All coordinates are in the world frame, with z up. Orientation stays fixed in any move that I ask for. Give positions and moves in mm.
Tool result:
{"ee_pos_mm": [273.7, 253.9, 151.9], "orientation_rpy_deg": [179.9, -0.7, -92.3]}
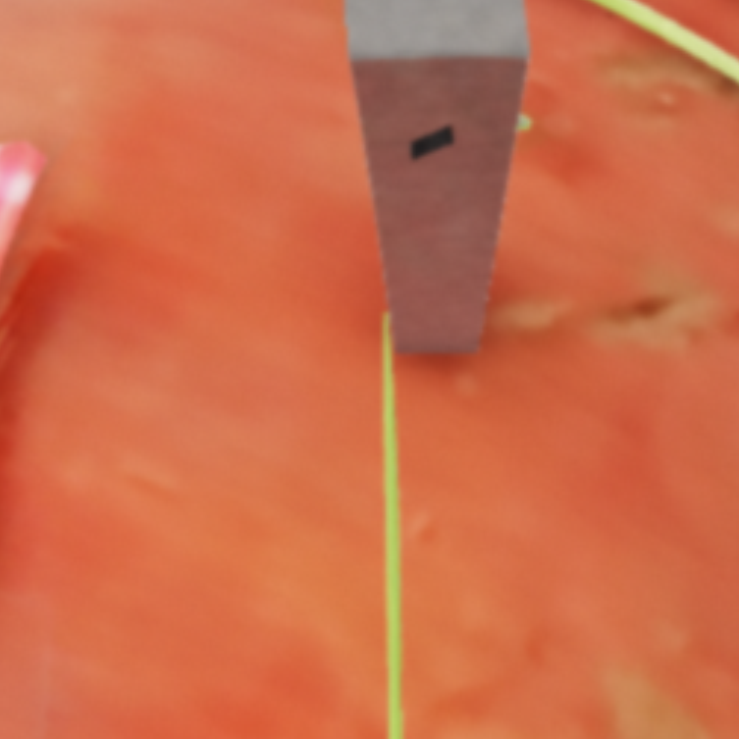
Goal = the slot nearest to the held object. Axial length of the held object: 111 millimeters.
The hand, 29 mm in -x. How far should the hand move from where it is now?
[-29.0, 0.0, 0.0]
